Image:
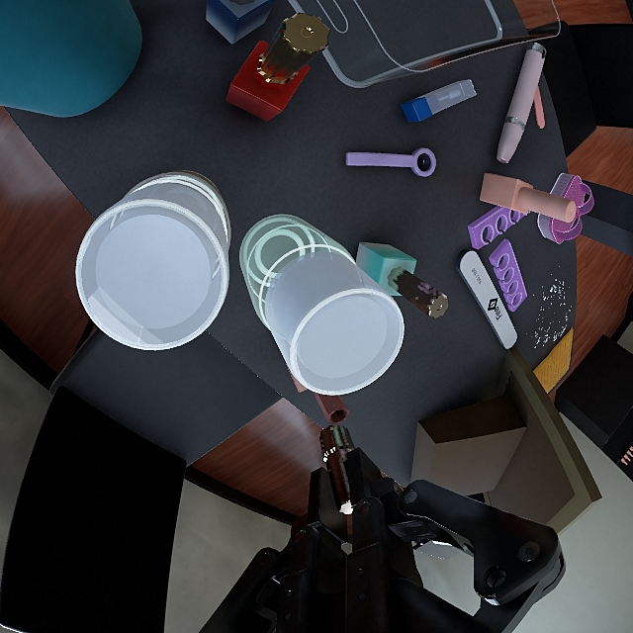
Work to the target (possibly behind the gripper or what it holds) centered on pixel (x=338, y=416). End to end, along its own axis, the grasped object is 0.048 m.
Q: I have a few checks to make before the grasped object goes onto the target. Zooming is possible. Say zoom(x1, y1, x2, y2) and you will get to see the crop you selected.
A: zoom(280, 390, 410, 520)
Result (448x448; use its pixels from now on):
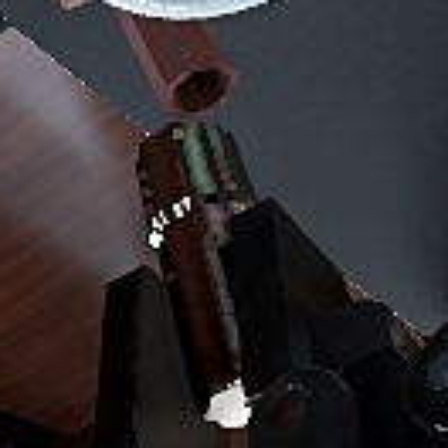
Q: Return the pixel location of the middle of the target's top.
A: [201, 90]
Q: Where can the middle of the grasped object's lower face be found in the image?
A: [185, 153]
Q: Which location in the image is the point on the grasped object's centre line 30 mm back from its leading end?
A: [227, 300]
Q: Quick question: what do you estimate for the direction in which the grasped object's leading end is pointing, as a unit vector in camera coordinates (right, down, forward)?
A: [-0.17, -0.45, 0.88]
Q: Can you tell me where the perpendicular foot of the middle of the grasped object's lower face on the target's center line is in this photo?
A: [213, 113]
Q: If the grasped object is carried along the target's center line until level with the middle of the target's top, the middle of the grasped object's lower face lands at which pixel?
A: [173, 130]
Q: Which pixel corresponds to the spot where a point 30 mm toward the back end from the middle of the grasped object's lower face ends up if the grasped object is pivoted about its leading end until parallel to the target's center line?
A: [257, 295]
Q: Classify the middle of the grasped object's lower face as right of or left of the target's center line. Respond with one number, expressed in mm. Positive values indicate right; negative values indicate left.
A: -7.1
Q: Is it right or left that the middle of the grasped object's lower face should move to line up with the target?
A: Right
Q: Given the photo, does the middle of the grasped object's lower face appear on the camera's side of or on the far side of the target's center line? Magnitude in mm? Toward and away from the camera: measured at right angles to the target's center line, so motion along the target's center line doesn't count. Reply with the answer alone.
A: Far side, 6.1 mm
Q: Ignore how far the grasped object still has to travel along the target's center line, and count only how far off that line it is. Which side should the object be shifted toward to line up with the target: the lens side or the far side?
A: the lens side
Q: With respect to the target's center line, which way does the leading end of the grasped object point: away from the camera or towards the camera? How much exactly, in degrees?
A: Away, 4 degrees
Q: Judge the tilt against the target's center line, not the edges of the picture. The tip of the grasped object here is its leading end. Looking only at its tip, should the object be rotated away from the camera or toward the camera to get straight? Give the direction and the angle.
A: Toward the camera, 4°
